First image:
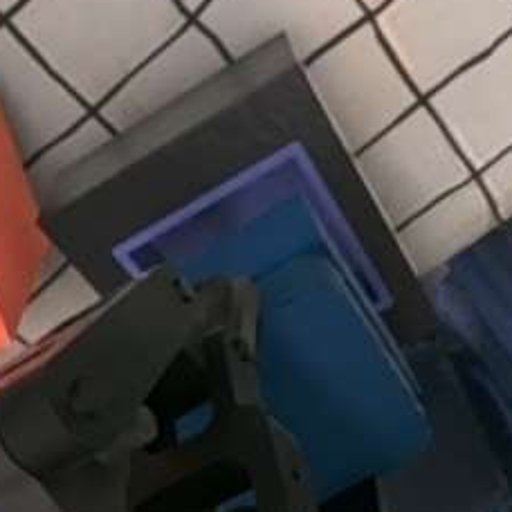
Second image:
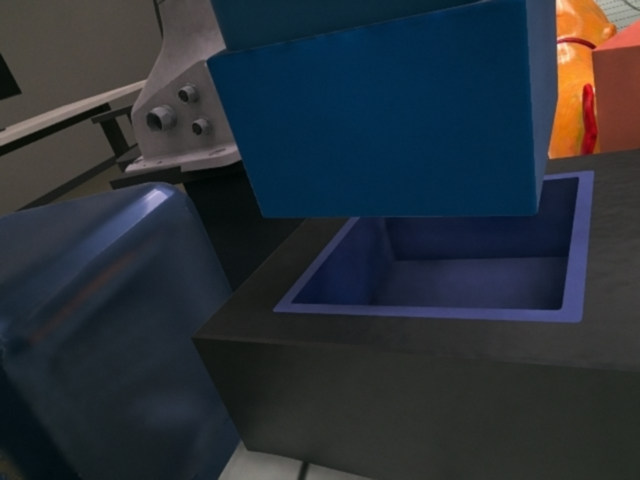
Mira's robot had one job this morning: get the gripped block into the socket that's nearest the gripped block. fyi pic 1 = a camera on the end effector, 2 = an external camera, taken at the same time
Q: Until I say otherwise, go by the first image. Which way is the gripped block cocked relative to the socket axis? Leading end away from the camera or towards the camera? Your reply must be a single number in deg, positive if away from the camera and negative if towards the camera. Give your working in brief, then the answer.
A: Leading end at (267, 318)
50 mm back along its center line: (285, 406)
If it were straight, that would be at (280, 423)
The difference has a component of 15.0 px towards the camera
At about 2.9 px/mm, that's 15.0 / 2.9 = 5.2 mm
Its tail end leans asin(5.2 / 50) = 6° that way, so its leading end points away from the camera
=> 6
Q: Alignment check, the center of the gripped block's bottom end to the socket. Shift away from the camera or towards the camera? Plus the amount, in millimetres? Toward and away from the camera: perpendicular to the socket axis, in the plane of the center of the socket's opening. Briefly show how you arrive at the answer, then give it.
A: The first image: leading end at (267, 318), socket at (259, 278)
The second image: leading end at (418, 153), socket at (442, 236)
Let g be the gap along the axis, d the offset away from the first image's camera, and s the offset to the right in the first image
s ≈ 0.9 mm
In the first image it looks 13.1 mm out along the axis: 0.51 g + 0.86 d = 13.1
In the second image it looks 21.9 mm out along the axis: 0.89 g + 0.32 d - 0.32 s = 21.9
Solving: g = 24.7 mm, d = 0.6 mm
=> 0.6 mm towards
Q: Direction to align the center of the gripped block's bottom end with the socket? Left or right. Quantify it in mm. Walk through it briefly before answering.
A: Leading end at (267, 318), socket at (259, 278)
Gap along the axis ≈ 24.7 mm
Pushed straight in, it lands at (261, 279)
Its miss has a component of 2.6 px right
Scale that way ≈ 2.89 px/mm
Offset = 2.6 / 2.89 = 0.9 mm
=> 0.9 mm left
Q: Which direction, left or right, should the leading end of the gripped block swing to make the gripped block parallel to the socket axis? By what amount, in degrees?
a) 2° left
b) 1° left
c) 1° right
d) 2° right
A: d
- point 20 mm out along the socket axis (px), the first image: (262, 309)
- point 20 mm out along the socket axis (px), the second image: (427, 169)
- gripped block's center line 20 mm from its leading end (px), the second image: (404, 76)
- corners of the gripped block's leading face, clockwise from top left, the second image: (352, 118), (558, 96), (536, 216), (261, 218)
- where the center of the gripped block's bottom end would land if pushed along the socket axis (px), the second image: (438, 237)
